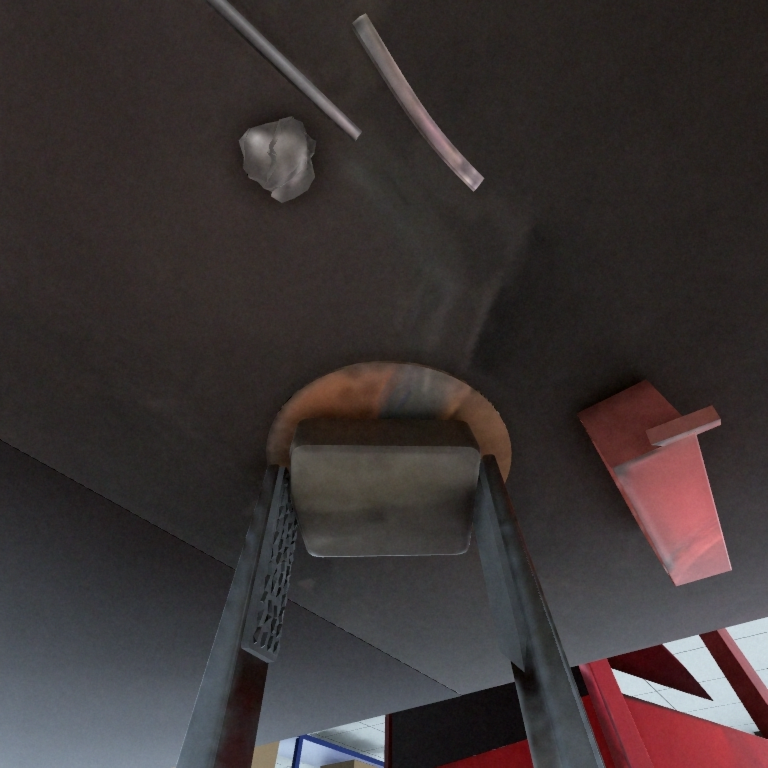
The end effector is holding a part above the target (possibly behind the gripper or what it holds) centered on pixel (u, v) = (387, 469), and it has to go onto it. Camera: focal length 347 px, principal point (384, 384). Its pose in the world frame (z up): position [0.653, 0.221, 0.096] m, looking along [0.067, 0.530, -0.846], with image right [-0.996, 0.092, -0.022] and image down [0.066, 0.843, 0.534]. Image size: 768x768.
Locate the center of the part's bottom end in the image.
(383, 479)
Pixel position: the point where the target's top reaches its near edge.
(390, 362)
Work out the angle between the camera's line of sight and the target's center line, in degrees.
46
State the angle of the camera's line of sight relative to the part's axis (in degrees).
49
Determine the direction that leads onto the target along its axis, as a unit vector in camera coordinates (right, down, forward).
[0.02, -0.53, 0.85]
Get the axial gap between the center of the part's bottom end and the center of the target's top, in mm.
4.5
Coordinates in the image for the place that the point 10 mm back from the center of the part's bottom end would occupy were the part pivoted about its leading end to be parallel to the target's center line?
(382, 501)
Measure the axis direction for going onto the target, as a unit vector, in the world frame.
[0.00, 0.00, -1.00]
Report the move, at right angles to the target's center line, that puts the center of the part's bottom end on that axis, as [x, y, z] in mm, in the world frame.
[-1.6, -0.2, 0.0]
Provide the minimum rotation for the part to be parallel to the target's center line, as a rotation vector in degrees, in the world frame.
[1, 2, 0]
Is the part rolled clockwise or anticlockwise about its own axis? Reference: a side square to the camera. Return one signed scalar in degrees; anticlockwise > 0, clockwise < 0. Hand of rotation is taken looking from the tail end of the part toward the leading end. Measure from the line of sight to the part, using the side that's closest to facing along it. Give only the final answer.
1
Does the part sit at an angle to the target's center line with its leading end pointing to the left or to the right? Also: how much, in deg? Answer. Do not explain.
2° left
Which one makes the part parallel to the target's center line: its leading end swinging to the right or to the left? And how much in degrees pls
2° right
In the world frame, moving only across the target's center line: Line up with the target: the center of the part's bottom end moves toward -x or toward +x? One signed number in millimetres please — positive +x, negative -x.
-1.6
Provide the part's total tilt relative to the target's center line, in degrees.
2
